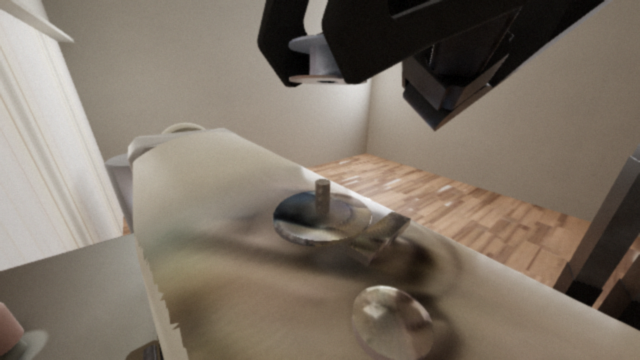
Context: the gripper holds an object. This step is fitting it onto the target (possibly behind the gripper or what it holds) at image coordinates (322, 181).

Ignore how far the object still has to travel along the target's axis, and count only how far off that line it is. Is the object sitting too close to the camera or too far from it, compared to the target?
Too close

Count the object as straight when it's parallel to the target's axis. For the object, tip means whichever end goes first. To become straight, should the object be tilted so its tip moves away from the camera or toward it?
It should be tilted so its tip moves away from the camera.

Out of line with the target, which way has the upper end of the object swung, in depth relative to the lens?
Away from the lens

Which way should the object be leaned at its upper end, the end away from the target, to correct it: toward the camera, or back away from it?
Toward the camera

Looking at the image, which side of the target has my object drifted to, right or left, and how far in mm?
Right, 1.1 mm

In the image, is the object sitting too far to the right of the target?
Yes

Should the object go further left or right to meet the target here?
left
